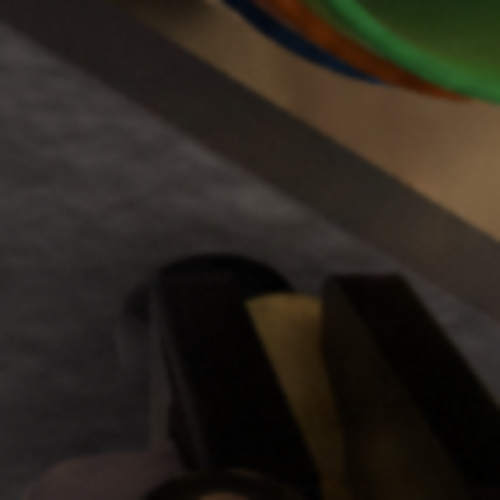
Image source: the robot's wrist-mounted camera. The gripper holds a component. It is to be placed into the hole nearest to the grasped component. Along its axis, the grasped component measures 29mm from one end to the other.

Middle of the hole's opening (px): (209,332)
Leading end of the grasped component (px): (273,342)
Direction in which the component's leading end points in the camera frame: [0.13, -0.58, 0.80]
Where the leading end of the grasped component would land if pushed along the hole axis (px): (271,325)
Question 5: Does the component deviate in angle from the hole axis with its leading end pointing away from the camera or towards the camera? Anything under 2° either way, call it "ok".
Towards
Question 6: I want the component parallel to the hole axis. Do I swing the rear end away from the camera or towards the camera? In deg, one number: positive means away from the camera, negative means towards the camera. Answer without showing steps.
-9
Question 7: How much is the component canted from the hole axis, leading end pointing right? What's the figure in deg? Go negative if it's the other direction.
1
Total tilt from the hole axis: 9°
